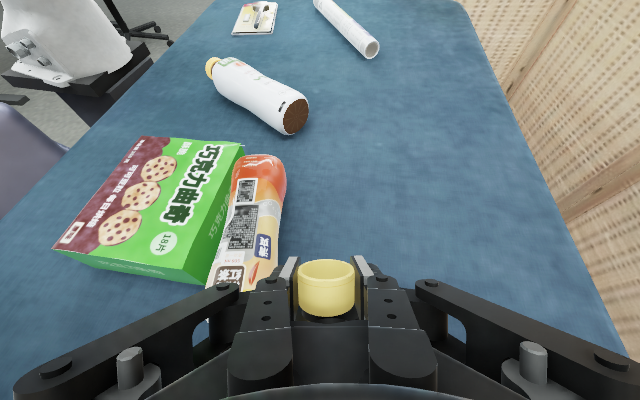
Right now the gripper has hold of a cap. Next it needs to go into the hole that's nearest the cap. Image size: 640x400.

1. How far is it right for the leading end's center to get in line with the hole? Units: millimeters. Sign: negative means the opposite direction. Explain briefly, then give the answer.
Leading end at (326, 302), hole at (330, 310)
Gap along the axis ≈ 4.1 mm
Pushed straight in, it lands at (326, 309)
Its miss has a component of 4.3 px left
Scale that way ≈ 1.85 px/mm
Offset = 4.3 / 1.85 = 2.3 mm
Answer: 2.3
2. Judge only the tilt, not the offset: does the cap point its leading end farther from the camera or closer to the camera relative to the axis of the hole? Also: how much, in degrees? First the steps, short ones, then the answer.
If it were straight, the cap would be seen about 68° from end-on
It's seen about 62° from end-on
Its back end leans 68 - 62 = 6° closer to the camera, so its leading end points farther from the camera
Answer: 6 deg farther
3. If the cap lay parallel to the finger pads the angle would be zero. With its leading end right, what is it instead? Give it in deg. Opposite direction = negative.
0
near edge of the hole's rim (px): (331, 325)
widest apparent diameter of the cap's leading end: 56 px
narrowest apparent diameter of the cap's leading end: 29 px
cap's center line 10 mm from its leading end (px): (326, 284)
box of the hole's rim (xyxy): [301, 299, 360, 325]
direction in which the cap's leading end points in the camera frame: [0.02, 0.99, 0.10]
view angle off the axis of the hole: 66 deg
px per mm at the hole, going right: 1.9
